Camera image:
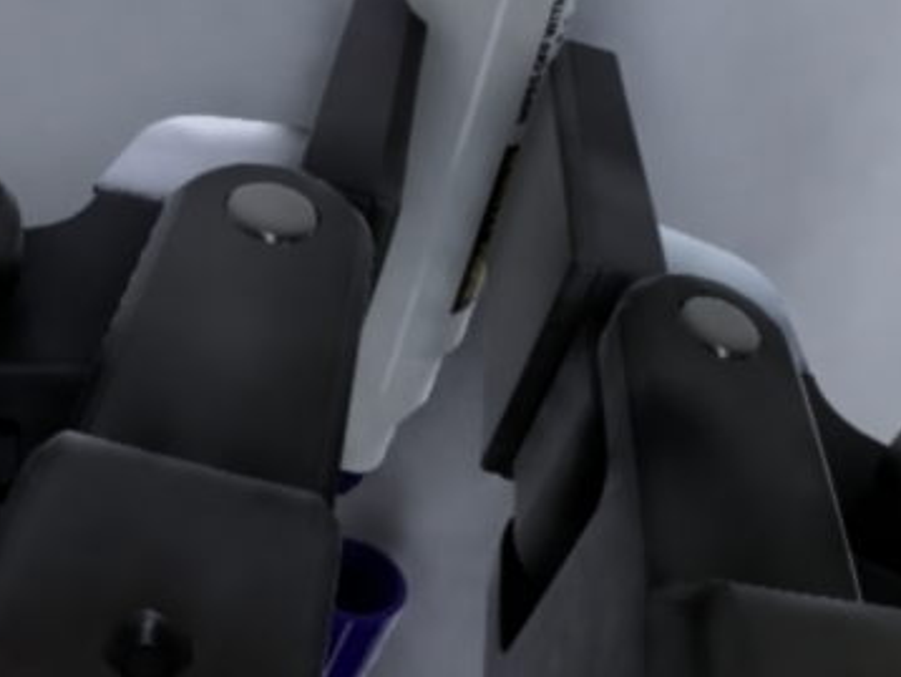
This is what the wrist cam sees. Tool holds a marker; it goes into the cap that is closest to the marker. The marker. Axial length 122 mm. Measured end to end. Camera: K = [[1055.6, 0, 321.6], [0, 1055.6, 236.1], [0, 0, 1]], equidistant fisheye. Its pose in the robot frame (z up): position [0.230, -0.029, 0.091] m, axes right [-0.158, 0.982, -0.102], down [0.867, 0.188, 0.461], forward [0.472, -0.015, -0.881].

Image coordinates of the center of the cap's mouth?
[352, 577]
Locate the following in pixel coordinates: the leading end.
[339, 491]
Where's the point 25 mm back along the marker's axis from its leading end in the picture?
[388, 338]
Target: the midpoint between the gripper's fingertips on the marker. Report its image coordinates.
[457, 108]
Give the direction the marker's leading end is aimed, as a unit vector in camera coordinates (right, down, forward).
[-0.20, 0.82, 0.54]
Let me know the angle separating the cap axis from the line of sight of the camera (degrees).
45
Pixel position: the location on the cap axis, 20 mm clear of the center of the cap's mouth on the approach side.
[399, 472]
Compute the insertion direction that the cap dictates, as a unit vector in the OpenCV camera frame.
[-0.27, 0.84, 0.47]
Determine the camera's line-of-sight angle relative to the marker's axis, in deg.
44
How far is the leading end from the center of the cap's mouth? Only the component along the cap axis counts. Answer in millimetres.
16.7 mm
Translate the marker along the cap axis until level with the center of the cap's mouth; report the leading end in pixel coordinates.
[303, 579]
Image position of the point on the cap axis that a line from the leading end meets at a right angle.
[391, 491]
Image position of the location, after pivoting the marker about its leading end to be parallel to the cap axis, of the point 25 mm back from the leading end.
[403, 330]
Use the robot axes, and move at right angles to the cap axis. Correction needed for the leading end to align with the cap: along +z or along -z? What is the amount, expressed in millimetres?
2.7 mm -z
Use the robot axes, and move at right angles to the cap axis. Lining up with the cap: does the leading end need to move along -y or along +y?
+y
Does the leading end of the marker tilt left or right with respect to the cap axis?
Right
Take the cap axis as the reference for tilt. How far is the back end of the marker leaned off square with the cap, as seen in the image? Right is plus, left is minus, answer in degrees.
-3°
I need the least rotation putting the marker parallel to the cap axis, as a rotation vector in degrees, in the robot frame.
[-1, -5, -4]
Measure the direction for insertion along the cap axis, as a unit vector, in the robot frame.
[0.99, -0.12, 0.00]
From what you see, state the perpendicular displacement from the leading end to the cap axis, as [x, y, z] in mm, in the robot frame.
[0.8, 6.5, -2.7]
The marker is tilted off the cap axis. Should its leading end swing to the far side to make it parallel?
No
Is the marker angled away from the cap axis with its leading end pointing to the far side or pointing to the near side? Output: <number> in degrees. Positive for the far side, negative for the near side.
+5
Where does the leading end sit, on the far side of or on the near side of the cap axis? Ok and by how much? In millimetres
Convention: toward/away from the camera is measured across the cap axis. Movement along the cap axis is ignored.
3.9 mm to the near side
